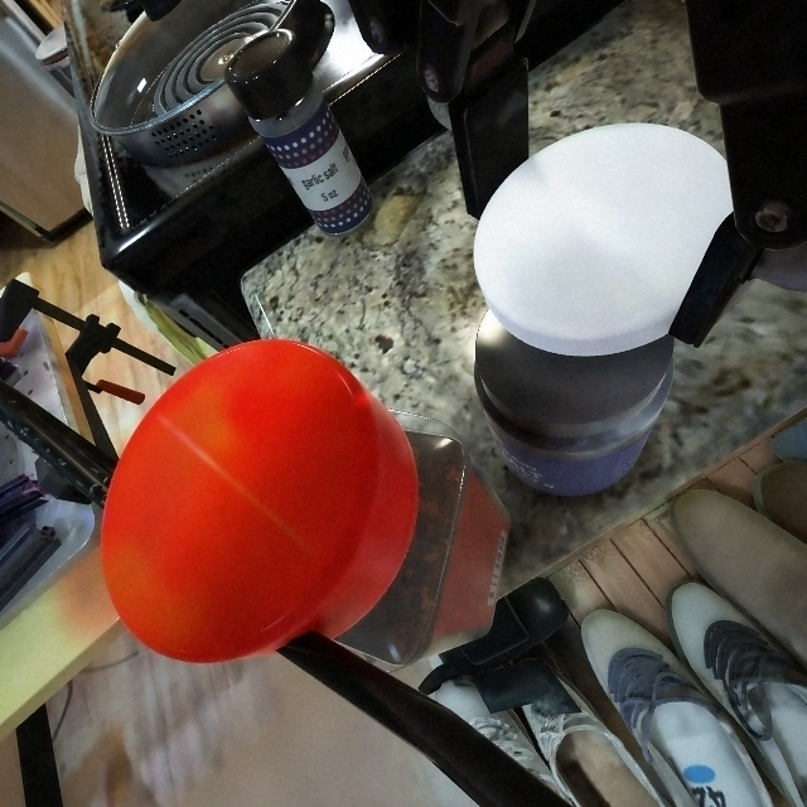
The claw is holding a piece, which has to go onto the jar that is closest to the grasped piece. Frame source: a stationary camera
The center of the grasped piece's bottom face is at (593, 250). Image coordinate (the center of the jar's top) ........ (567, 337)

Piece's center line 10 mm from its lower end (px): (592, 228)
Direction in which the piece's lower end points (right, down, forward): [0.39, 0.27, 0.88]
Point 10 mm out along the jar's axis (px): (567, 319)
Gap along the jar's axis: 18 mm
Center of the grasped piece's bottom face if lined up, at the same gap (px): (567, 303)
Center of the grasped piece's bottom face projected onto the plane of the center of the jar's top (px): (590, 288)
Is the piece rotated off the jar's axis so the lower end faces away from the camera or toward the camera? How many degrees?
Away, 8.5°
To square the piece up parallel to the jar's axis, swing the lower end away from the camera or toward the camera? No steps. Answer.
Toward
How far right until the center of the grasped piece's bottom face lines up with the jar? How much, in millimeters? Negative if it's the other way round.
-6
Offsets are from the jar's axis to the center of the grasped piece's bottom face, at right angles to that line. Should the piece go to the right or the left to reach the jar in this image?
The left
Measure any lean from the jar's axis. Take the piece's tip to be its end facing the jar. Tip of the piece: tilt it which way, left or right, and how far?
2.6° to the left
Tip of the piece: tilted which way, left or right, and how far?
2.6° to the right
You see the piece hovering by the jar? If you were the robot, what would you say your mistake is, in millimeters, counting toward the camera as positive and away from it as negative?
-18 mm
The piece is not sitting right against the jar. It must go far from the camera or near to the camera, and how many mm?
Near to the camera, by 18 mm.
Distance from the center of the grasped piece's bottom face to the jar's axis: 19 mm
